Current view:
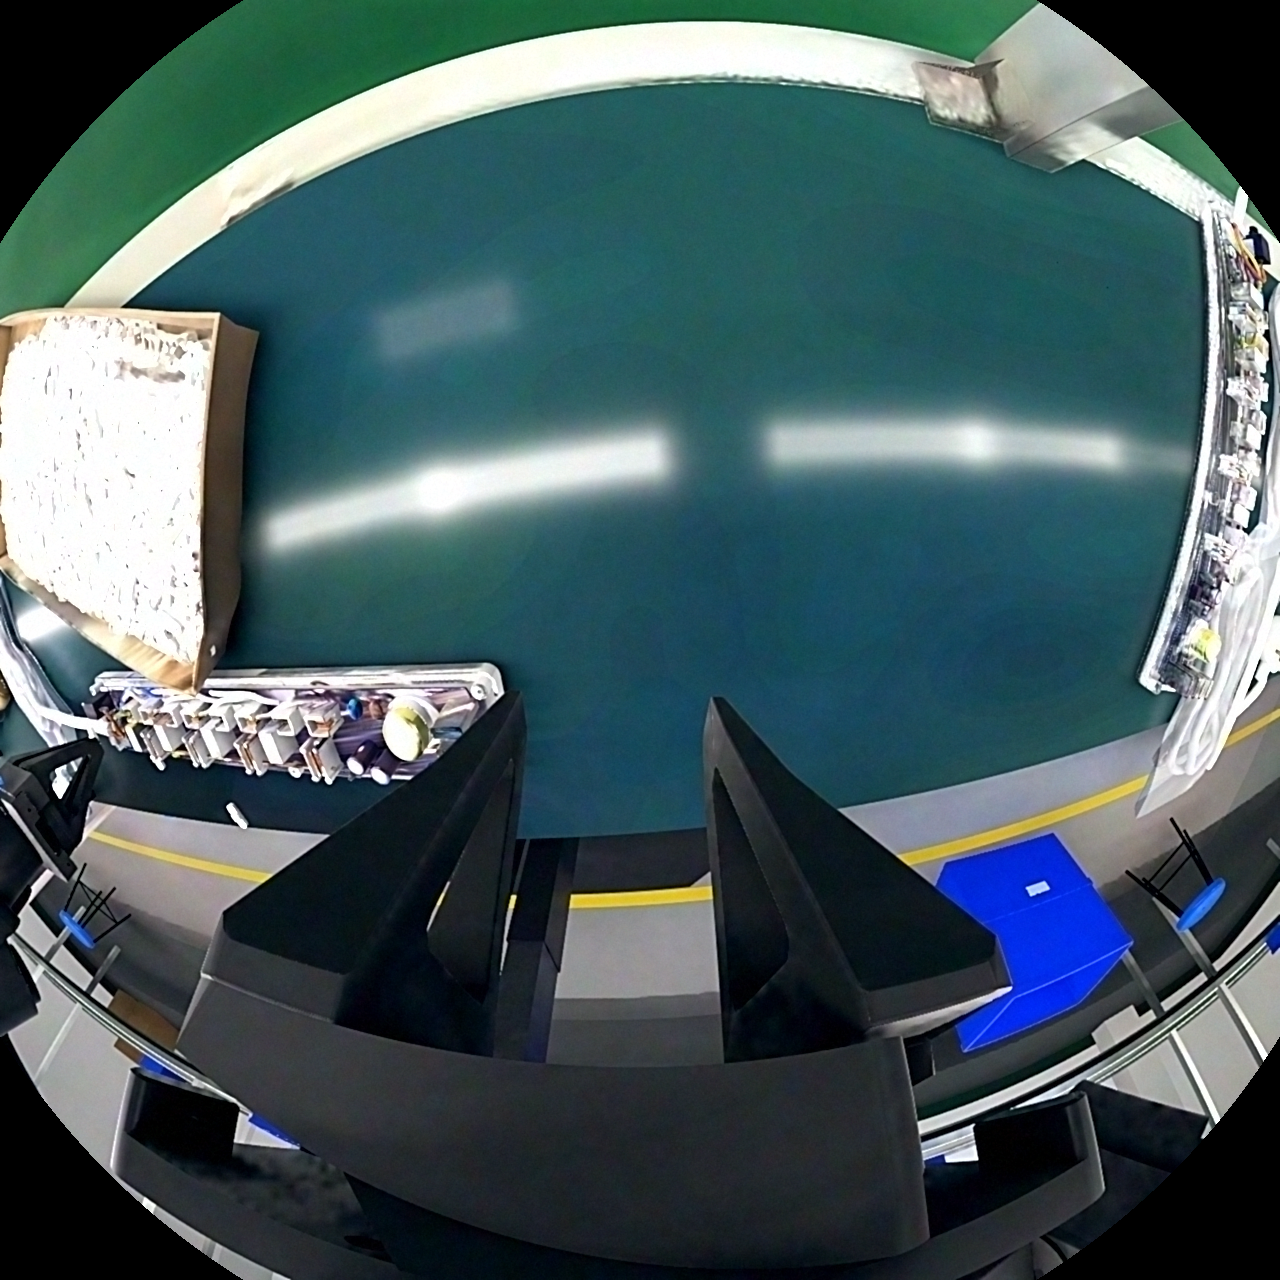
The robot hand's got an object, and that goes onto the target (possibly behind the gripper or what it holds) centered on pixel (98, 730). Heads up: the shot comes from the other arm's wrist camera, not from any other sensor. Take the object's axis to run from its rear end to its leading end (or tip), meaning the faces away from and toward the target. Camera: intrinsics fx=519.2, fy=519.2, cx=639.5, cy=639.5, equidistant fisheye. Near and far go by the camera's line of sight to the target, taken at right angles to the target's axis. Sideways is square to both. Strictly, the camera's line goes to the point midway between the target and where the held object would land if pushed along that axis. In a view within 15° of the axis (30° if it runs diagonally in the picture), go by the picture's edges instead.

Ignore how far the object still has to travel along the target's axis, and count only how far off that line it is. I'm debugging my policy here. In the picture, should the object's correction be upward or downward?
Upward

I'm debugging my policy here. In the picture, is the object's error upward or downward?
Downward
